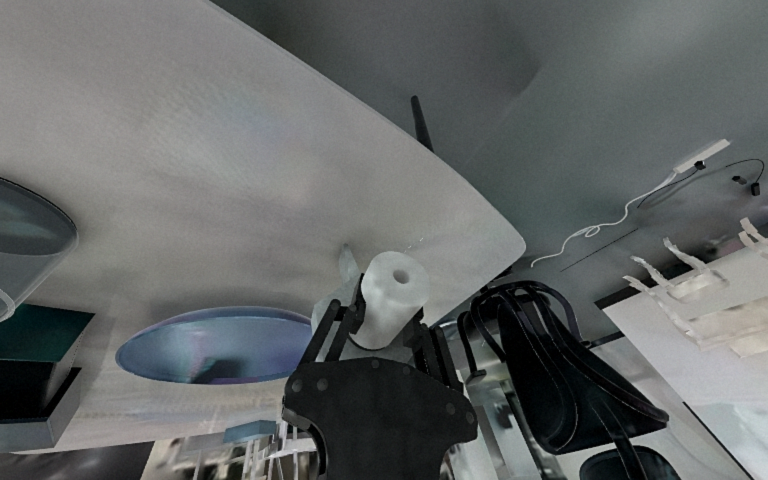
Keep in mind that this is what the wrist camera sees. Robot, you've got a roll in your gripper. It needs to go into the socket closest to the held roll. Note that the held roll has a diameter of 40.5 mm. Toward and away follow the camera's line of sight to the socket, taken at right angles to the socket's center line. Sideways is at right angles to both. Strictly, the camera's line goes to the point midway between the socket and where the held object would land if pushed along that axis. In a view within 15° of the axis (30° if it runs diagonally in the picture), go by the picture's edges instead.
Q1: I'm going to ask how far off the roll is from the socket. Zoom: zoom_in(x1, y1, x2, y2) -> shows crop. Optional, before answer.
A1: zoom_in(290, 240, 470, 420)
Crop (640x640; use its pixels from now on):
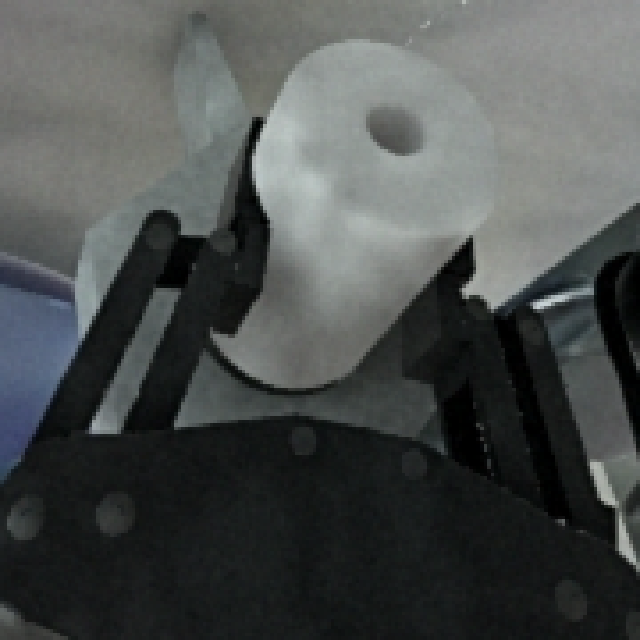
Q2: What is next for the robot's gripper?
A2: It's lined up and straight, so guide it straight in.
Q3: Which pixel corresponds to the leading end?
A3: (287, 293)
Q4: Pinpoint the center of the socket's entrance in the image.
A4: (284, 294)
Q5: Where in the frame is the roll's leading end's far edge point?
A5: (327, 227)
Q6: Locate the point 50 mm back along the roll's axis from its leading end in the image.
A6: (372, 165)
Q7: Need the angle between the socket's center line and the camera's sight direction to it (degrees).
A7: 30°
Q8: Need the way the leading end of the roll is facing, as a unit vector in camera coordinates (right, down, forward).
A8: [-0.34, 0.69, 0.64]
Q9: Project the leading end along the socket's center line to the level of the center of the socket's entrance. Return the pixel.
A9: (286, 296)
